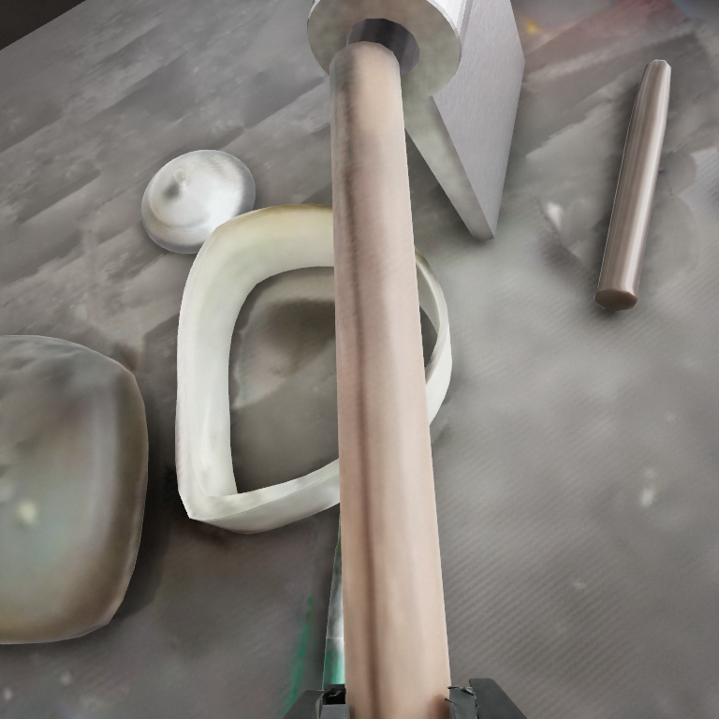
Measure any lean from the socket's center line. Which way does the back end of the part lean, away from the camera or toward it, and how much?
Toward the camera, 9 degrees.
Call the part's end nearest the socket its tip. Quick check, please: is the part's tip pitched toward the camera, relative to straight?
No
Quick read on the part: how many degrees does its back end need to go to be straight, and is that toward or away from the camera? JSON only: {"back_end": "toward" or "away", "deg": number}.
{"back_end": "away", "deg": 9}
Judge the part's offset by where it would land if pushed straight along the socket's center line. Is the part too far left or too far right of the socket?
left
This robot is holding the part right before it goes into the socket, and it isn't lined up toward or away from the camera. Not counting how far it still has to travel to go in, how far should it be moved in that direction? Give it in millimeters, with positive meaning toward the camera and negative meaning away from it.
+0.7 mm
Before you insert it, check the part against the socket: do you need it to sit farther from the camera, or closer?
Closer
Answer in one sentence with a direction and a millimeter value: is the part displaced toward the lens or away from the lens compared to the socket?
It is displaced 0.7 mm away from the lens.
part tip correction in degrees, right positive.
13
